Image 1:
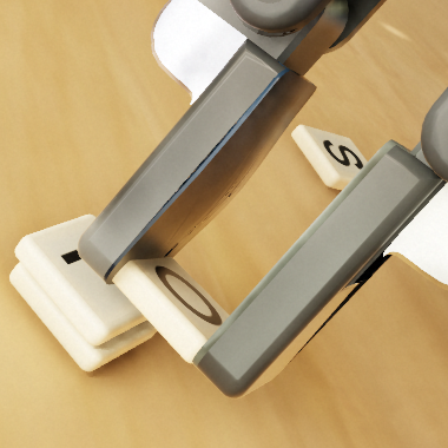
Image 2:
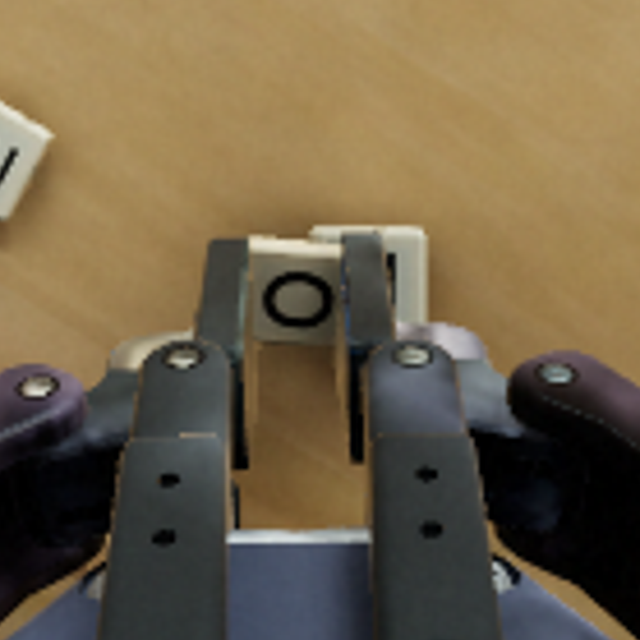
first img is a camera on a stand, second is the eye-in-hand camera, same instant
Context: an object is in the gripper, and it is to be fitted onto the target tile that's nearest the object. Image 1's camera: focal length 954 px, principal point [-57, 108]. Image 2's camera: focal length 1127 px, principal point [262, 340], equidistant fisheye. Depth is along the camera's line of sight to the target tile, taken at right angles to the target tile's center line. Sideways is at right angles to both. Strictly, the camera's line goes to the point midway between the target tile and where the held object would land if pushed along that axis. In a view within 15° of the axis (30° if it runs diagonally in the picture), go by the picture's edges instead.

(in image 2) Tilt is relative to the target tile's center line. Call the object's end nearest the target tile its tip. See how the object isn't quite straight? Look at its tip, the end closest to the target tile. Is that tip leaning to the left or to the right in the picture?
Left
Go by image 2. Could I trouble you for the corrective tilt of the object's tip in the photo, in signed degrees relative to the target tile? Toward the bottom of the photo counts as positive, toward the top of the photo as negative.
+16°
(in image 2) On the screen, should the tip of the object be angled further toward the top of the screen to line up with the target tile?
No
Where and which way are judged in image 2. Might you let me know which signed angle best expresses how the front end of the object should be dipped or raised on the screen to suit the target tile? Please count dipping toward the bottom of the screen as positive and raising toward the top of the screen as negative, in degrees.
+16°
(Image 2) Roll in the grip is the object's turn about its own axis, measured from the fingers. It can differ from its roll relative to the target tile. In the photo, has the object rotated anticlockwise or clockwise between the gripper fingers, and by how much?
It has rotated 7° clockwise between the fingers.
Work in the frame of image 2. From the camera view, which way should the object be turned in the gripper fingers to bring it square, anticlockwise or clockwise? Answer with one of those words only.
anticlockwise
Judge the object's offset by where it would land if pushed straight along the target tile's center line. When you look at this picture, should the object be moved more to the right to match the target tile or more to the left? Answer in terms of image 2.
right
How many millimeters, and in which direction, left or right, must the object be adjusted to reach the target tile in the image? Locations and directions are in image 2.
12 mm, right
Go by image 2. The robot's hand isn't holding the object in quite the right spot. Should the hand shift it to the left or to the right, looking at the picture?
It should shift it to the right.
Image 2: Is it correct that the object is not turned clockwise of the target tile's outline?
No
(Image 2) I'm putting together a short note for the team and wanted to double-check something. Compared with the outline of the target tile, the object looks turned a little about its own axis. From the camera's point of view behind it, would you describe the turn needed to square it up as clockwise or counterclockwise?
Counterclockwise
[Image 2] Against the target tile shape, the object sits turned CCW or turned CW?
CW
